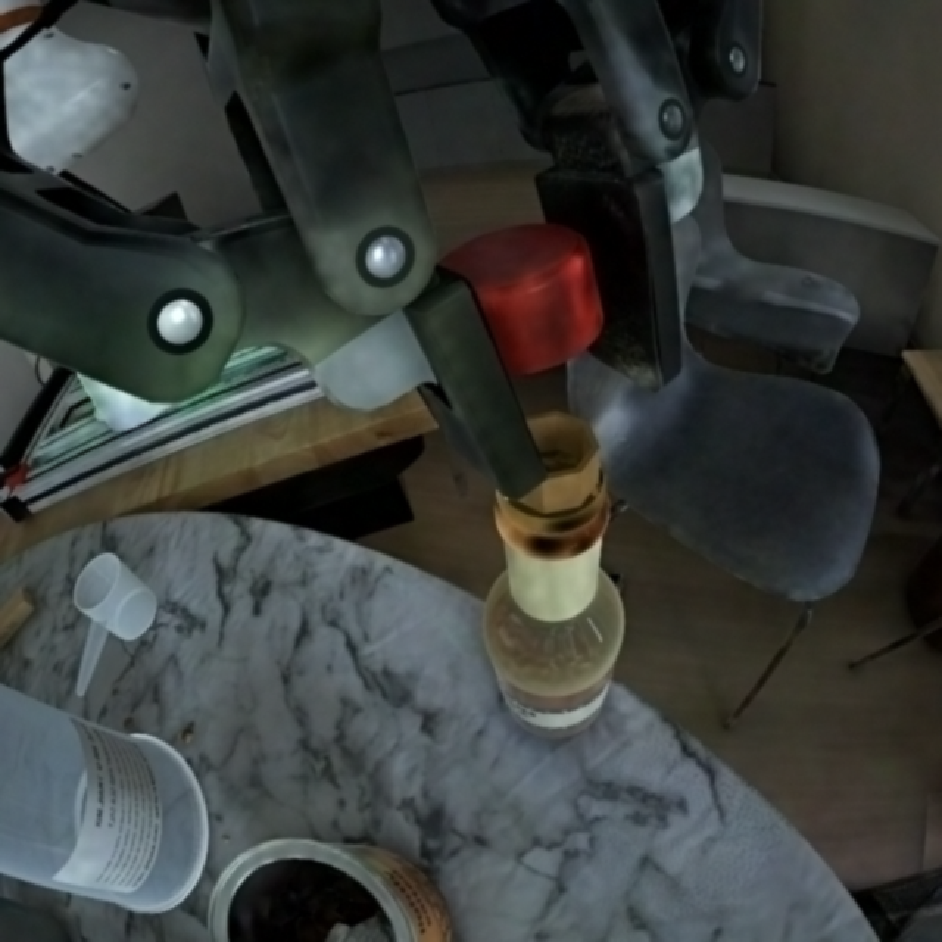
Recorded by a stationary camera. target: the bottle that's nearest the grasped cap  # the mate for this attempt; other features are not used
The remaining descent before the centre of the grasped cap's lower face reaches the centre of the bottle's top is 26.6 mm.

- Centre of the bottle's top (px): (549, 442)
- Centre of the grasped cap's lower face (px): (528, 328)
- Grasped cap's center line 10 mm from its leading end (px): (511, 275)
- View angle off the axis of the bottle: 45.7°
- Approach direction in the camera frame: [0.16, 0.67, 0.72]
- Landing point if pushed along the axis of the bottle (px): (539, 445)
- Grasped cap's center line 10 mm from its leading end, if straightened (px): (521, 272)
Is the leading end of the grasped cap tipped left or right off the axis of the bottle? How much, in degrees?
Right, 9.2°
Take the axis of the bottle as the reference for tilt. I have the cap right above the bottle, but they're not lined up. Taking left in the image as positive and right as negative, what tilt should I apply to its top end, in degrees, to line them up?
-9.2°
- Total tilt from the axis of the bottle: 9.3°
